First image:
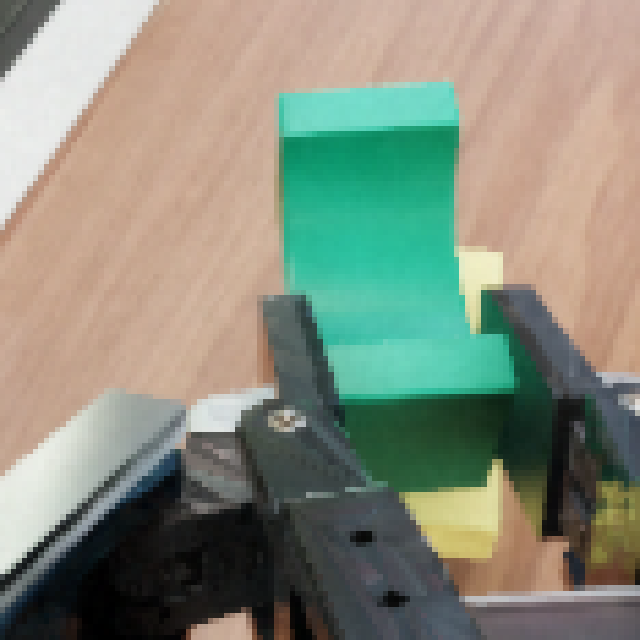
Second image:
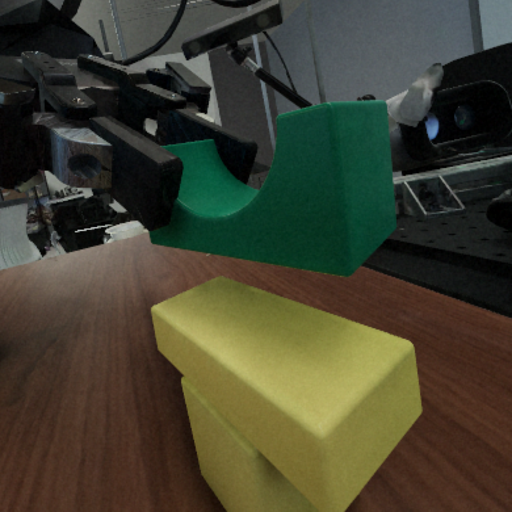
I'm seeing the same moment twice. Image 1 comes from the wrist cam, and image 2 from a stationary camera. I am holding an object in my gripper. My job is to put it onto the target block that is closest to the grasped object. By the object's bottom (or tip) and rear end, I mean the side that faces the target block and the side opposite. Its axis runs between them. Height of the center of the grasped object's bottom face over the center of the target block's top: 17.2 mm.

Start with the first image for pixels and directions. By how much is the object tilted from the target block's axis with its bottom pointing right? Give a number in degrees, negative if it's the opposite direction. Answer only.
0

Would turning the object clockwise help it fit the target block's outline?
Yes.

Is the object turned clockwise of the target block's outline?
No.

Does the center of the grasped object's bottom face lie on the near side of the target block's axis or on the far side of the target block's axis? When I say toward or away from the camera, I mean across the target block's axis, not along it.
Near side

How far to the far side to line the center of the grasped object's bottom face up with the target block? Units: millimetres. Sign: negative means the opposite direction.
5

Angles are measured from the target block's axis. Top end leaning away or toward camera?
away

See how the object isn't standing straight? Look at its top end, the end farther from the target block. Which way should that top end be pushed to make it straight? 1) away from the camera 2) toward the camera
2

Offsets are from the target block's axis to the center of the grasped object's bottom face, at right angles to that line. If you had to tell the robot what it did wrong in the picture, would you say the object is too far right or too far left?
I'd say it's too far left.

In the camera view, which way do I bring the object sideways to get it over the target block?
To the right

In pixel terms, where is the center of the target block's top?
[424, 374]

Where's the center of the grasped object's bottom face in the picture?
[372, 339]

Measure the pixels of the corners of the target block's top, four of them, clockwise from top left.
[355, 238], [504, 249], [504, 532], [333, 515]

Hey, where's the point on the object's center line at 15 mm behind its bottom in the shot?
[379, 286]

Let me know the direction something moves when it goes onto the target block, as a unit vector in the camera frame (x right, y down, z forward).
[0.05, 0.48, 0.88]

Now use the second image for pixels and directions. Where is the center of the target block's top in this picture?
[247, 319]

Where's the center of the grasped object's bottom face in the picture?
[254, 238]

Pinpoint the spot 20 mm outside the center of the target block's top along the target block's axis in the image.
[232, 242]

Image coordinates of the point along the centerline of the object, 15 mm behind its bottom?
[245, 185]

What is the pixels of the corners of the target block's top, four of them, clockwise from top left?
[147, 307], [220, 274], [415, 338], [319, 435]

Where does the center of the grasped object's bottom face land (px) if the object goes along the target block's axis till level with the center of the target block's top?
[265, 297]

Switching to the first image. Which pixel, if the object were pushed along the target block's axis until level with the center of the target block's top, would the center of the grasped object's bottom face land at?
[364, 389]
